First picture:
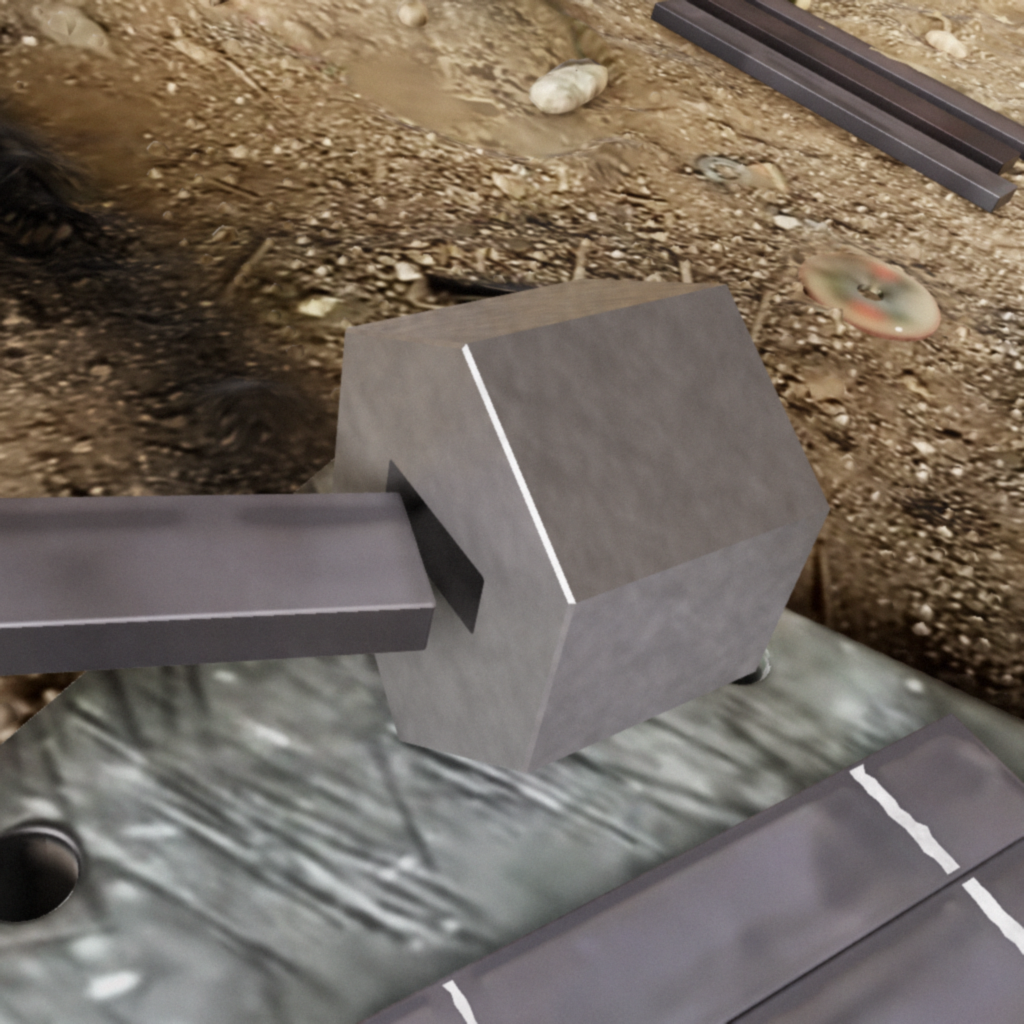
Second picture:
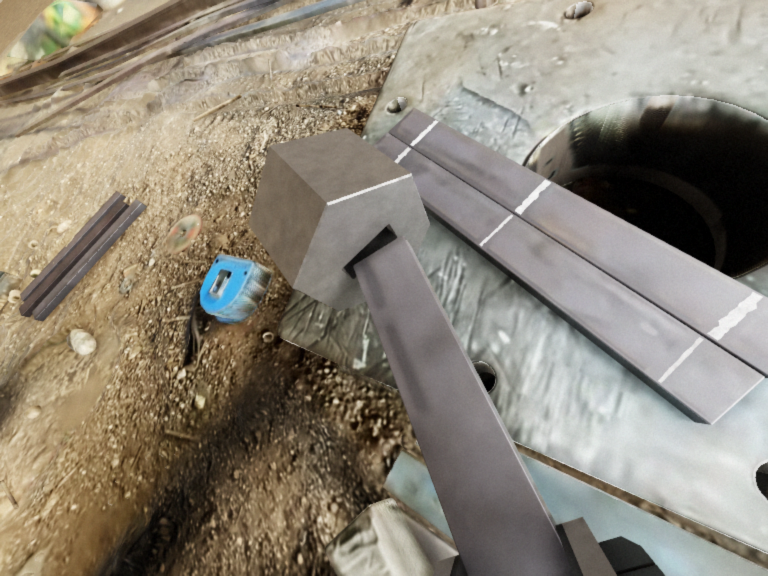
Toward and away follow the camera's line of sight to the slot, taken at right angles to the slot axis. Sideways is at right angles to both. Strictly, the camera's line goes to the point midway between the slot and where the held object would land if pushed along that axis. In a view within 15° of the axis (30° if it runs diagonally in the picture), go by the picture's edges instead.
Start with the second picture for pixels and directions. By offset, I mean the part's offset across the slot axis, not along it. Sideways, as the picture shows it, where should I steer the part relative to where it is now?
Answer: Further left
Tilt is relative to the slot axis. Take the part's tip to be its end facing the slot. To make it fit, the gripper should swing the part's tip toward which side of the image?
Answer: Left
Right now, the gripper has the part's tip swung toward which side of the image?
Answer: Right
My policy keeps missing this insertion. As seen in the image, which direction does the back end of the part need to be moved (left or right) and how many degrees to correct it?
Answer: Right, 17.3 degrees
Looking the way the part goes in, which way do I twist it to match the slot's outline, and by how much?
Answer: Clockwise, 3.5°
